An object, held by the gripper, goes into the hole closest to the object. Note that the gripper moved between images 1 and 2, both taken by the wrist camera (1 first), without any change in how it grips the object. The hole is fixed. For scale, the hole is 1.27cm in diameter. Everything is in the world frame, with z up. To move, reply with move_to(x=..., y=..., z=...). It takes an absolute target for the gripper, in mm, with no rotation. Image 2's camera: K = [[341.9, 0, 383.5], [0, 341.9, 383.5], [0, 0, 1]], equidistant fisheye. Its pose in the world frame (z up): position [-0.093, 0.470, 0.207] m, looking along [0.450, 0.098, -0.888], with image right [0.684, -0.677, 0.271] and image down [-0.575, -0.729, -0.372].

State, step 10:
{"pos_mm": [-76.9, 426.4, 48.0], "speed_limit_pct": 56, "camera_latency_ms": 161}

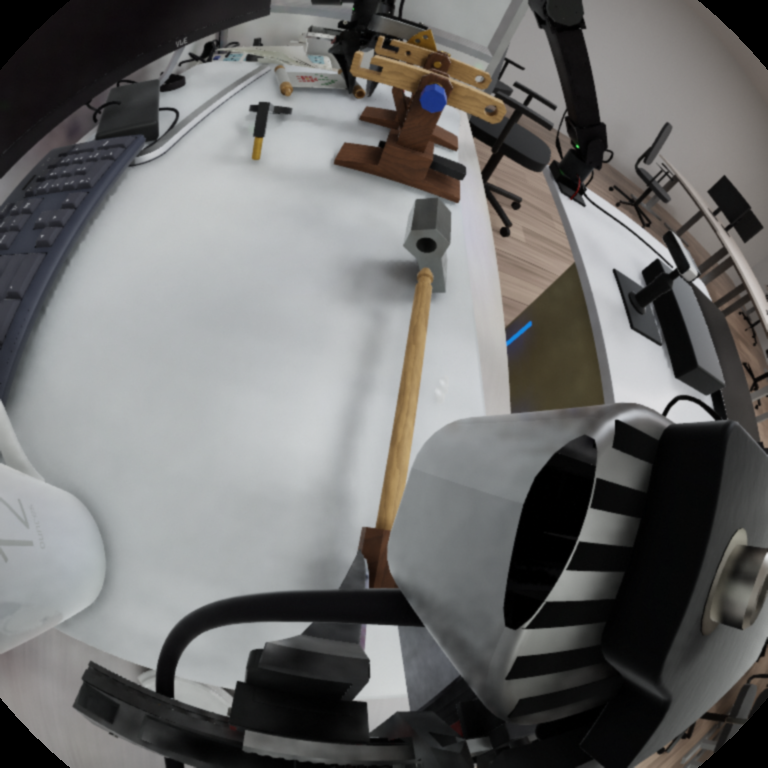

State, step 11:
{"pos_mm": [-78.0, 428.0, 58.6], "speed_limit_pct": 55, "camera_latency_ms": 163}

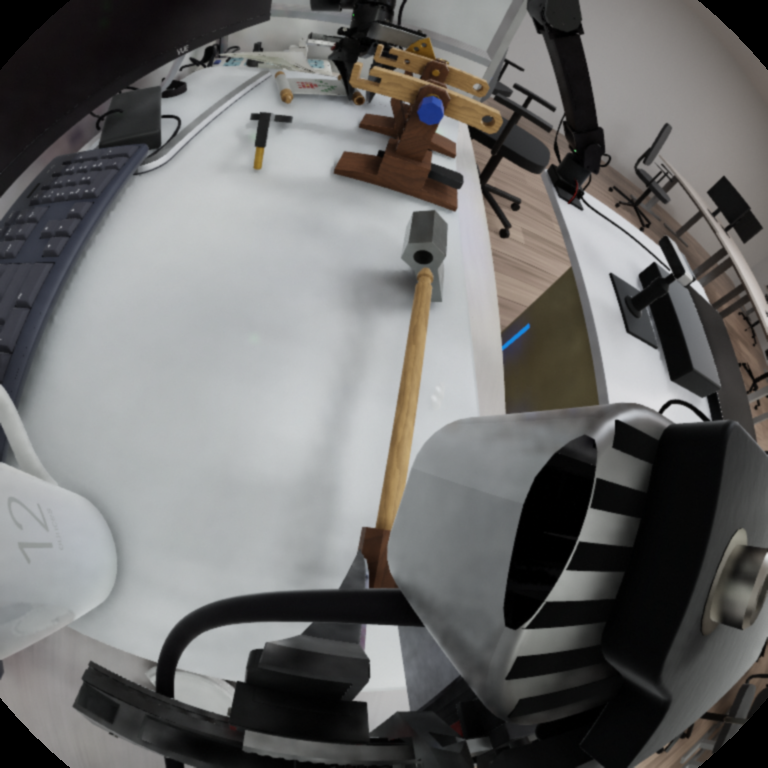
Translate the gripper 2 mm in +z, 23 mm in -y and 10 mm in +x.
move_to(x=-68.0, y=405.0, z=60.6)
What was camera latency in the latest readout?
163 ms
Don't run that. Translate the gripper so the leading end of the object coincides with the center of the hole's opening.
move_to(x=-72.5, y=436.1, z=60.2)
